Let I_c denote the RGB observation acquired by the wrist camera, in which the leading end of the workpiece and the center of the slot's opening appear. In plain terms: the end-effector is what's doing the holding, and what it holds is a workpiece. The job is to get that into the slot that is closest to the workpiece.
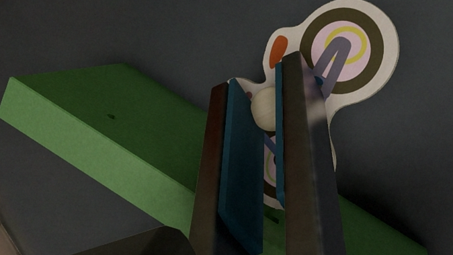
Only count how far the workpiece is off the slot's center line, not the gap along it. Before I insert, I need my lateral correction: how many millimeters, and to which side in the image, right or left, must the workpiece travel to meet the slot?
7 mm, left
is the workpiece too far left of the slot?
no
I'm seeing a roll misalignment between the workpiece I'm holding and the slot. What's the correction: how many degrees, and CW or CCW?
8.2° CCW
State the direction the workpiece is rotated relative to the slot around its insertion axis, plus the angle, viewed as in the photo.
clockwise, 8.2°
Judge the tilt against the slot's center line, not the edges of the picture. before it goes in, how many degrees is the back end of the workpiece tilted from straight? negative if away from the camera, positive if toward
-3.4°
